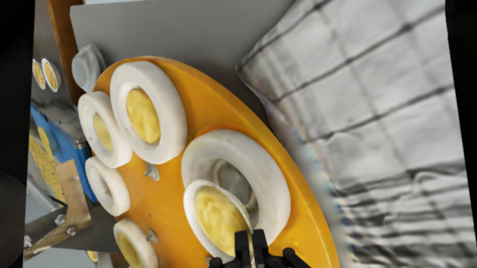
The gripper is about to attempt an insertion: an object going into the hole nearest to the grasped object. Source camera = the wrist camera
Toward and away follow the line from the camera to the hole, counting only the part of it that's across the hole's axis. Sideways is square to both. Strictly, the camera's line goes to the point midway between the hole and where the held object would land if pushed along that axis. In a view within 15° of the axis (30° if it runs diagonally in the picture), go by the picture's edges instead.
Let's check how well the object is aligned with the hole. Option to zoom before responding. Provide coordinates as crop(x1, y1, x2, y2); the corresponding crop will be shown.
crop(180, 78, 370, 268)
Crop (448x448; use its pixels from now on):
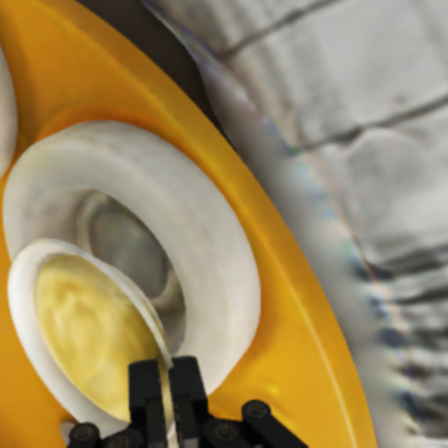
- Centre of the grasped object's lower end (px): (112, 321)
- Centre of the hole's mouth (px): (101, 278)
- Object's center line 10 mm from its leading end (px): (92, 338)
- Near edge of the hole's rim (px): (152, 233)
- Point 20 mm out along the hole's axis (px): (60, 309)
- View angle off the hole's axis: 54.5°
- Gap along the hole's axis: 5 mm
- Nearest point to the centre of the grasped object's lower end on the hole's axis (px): (91, 286)
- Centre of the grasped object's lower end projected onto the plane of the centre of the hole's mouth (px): (122, 313)
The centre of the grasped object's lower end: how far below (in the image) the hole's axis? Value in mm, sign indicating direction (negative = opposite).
14
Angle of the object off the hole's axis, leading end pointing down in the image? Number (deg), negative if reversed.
0.9
